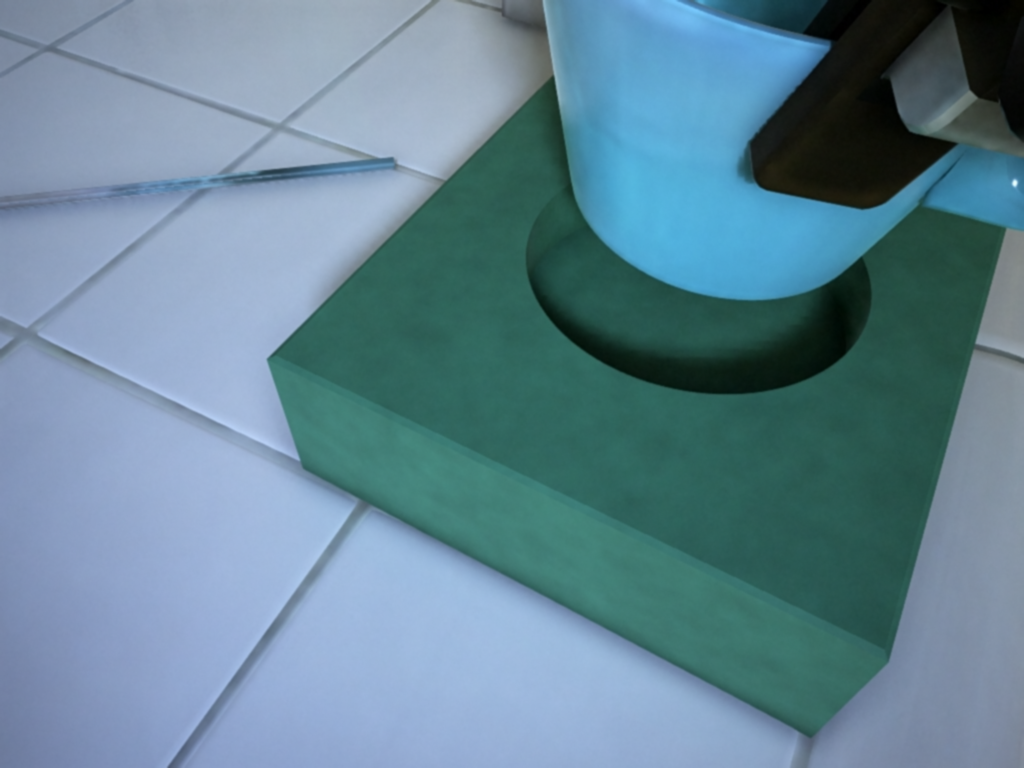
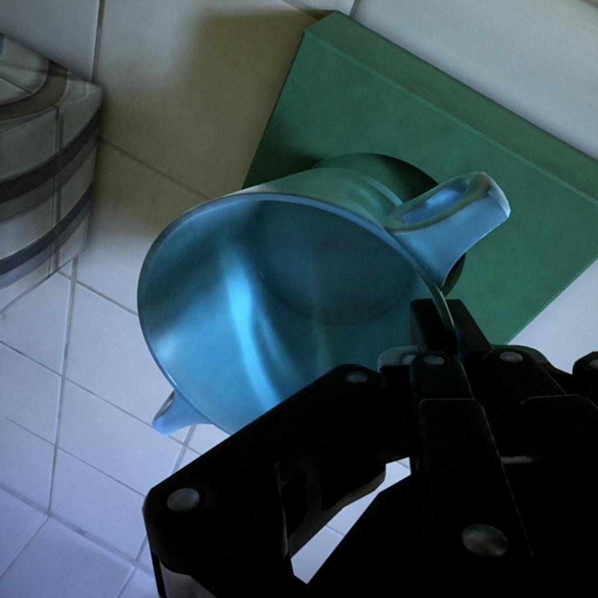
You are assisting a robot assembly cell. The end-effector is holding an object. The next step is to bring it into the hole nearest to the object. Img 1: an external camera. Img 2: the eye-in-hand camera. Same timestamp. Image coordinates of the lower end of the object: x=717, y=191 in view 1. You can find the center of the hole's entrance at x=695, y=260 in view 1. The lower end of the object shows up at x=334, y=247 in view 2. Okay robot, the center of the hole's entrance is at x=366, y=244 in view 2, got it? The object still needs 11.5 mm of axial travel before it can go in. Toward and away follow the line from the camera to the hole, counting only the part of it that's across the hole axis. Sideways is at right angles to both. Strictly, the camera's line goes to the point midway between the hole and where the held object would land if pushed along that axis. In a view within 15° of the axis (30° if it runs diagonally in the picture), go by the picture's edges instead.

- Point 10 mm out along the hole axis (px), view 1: x=704, y=226
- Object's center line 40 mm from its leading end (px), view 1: x=774, y=25
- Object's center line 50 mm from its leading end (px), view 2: x=299, y=319
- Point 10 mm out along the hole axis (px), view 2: x=360, y=256
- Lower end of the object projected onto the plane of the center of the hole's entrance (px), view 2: x=342, y=233
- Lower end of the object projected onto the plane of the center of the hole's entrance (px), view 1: x=707, y=231

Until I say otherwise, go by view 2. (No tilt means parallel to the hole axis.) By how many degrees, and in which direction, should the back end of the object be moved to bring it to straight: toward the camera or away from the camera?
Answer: 4°, away from the camera

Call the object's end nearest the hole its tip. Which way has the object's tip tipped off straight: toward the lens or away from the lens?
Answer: Away from the lens, by 4°.

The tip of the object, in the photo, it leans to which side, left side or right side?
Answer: left

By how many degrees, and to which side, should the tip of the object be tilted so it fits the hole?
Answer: 3° to the right

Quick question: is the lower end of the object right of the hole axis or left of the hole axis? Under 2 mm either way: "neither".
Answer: Left

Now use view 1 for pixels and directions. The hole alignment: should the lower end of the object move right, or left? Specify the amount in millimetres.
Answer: Left, 1 mm

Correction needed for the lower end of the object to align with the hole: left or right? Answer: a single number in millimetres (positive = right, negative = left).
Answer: -1
